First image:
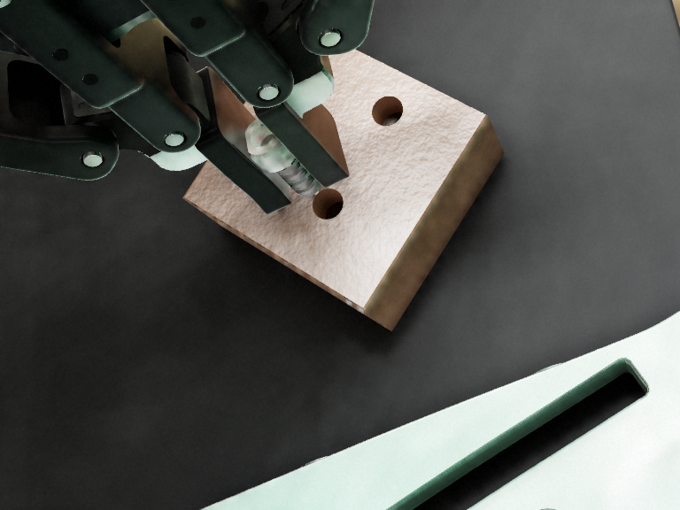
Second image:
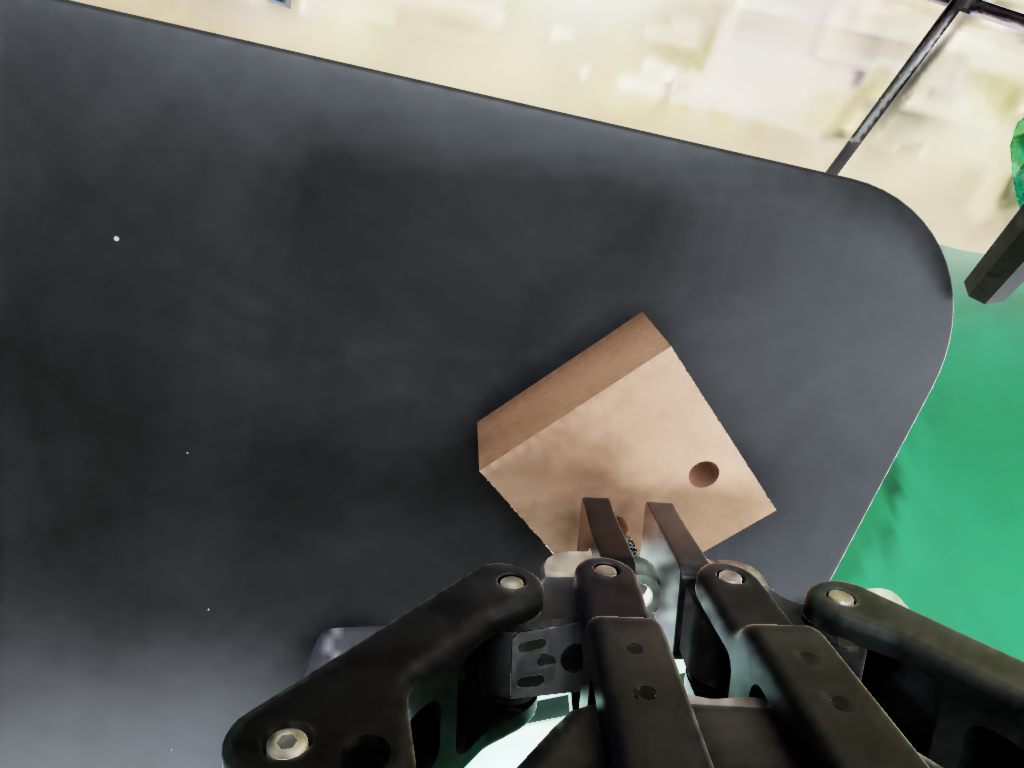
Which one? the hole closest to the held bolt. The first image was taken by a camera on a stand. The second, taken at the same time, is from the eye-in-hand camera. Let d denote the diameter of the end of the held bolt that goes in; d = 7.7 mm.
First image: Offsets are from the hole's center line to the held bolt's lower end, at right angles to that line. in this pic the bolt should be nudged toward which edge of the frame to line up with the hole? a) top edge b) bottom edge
b
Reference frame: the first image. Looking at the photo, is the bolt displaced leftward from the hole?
Yes
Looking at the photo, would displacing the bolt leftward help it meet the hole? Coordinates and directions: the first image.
No
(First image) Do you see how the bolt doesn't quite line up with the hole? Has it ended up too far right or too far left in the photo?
It's ended up too far left.
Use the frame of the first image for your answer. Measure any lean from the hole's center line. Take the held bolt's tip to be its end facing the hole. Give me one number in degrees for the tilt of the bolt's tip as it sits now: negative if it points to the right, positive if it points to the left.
-8°
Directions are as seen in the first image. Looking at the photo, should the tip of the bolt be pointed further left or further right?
It should be pointed further left.
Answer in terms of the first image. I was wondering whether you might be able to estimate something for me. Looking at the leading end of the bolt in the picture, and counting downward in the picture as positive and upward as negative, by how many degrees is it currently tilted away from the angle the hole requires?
+11°
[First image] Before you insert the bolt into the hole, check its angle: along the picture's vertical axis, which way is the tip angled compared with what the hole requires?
Down
